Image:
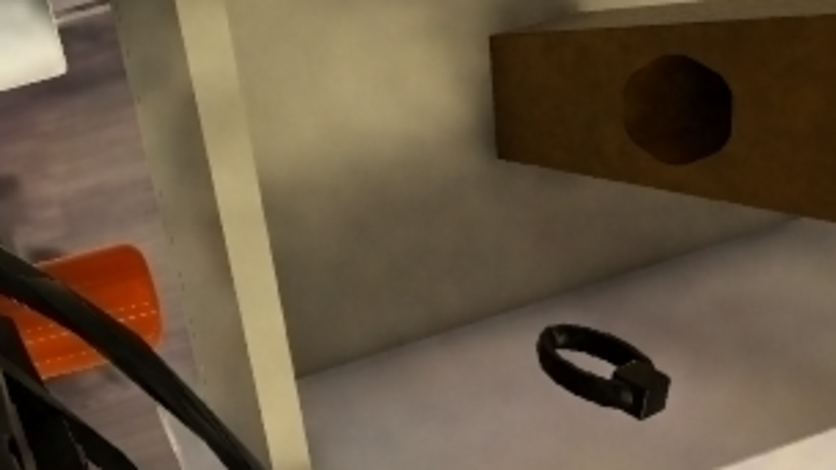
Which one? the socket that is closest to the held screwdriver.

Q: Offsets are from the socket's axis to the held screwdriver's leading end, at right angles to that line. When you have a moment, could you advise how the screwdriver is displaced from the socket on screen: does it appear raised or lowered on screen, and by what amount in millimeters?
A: Lowered, 10.4 mm
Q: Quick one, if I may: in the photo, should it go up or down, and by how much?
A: Up, 10.4 mm
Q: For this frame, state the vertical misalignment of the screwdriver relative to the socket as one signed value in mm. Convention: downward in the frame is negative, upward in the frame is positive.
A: -10.4 mm
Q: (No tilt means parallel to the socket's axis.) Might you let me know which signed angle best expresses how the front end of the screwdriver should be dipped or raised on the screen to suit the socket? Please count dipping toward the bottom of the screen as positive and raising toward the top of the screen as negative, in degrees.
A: -2.2°
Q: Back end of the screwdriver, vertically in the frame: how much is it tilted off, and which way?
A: 2.2°, up
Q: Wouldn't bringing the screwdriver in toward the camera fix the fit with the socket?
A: No
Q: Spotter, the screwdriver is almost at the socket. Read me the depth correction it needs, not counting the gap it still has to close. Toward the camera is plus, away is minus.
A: -3.3 mm
